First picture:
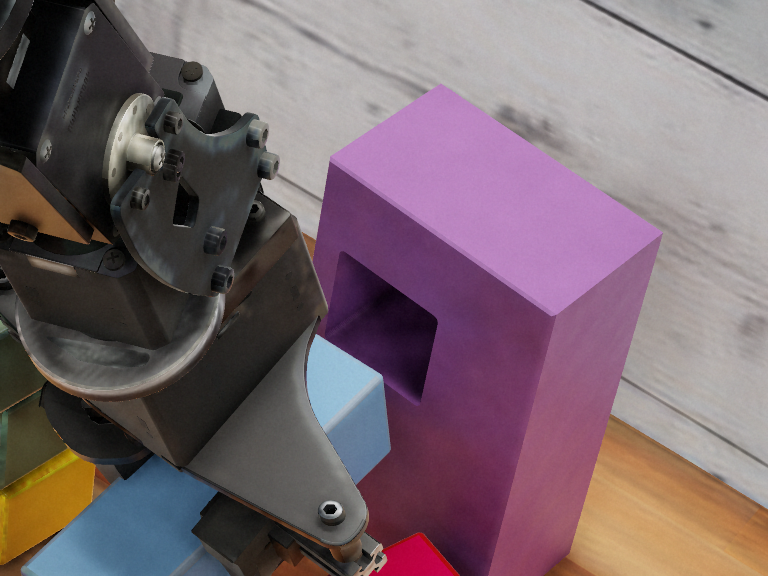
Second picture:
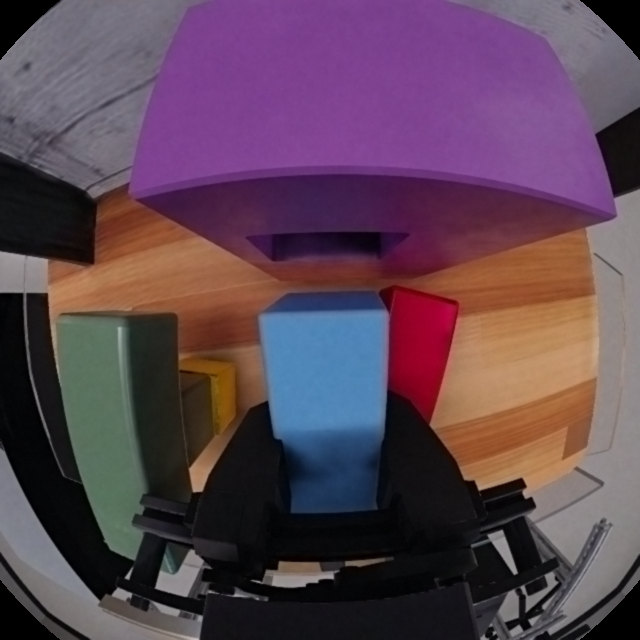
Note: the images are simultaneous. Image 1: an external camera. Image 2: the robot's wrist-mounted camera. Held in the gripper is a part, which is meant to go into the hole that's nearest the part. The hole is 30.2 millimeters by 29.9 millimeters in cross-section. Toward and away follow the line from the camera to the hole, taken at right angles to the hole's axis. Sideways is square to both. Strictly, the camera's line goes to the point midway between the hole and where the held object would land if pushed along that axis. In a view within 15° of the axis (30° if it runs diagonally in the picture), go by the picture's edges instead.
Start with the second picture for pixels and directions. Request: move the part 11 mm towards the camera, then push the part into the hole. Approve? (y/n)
No. Tilt the part's rear end 12° towards the camera, pivoting on its leading end. Twist it 6° clockwise, as seen from its rear end. Then make that move, and slide it straight in.
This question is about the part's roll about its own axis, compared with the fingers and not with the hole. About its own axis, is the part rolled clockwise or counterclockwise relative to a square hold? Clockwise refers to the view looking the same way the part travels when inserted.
Counterclockwise
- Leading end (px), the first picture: (341, 383)
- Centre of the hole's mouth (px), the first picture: (379, 328)
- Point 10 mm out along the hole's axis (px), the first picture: (351, 349)
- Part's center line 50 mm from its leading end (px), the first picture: (196, 523)
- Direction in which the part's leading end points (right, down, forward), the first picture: [0.64, -0.61, 0.46]
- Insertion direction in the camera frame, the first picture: [0.65, -0.47, 0.60]
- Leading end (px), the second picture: (326, 299)
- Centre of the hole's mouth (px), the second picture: (327, 249)
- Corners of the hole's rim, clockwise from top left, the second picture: (242, 236), (412, 233), (380, 259), (272, 261)
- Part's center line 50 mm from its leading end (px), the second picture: (333, 451)
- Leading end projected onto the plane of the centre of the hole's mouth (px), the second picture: (325, 257)
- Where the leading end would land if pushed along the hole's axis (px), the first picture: (372, 360)
